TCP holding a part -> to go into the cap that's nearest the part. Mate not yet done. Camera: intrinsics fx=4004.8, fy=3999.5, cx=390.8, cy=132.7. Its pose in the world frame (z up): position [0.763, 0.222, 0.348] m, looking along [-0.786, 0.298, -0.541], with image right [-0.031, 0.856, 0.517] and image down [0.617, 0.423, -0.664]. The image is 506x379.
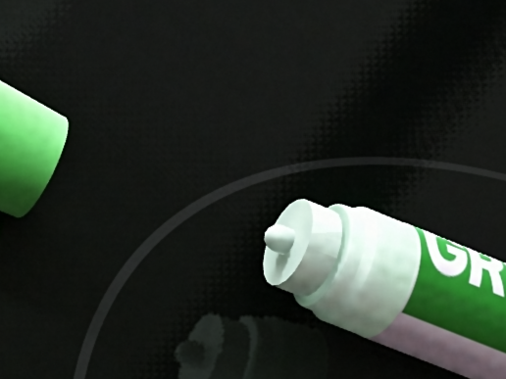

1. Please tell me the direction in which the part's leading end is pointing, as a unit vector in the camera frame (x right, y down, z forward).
[-0.83, -0.34, -0.44]

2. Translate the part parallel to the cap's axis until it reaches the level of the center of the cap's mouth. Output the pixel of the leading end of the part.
[57, 132]

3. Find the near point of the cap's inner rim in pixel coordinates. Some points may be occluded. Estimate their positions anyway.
[52, 173]

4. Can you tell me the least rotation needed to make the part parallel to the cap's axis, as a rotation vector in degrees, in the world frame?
[2, 0, -9]

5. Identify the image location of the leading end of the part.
[266, 233]

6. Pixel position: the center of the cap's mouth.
[41, 167]

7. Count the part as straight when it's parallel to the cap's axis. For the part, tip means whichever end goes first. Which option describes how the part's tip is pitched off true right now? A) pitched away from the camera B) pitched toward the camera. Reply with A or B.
B

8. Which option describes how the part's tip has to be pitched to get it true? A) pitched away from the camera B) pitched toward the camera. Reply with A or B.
A

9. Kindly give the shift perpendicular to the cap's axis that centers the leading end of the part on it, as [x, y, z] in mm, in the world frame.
[4.0, 0.0, -3.9]

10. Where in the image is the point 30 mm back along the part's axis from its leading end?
[436, 300]

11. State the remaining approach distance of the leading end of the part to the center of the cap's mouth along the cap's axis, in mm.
34.6 mm

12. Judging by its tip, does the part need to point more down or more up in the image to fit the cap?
up

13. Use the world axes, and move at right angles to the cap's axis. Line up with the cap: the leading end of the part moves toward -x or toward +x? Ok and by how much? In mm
+x, 4.0 mm

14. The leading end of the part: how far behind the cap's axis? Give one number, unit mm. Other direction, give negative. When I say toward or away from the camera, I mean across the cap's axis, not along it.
+0.8

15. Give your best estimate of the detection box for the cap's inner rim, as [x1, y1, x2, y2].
[17, 122, 65, 212]
